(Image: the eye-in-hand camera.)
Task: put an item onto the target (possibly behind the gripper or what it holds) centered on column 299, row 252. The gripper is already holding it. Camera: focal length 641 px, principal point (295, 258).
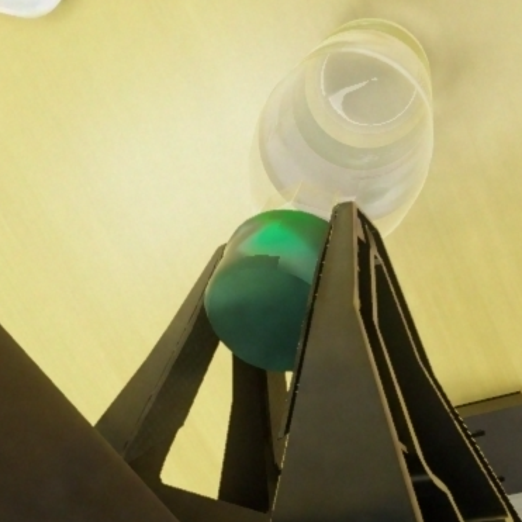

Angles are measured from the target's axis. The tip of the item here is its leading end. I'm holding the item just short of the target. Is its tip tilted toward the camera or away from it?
Toward the camera.
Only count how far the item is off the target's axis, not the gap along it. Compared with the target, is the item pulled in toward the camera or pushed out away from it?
Pushed out
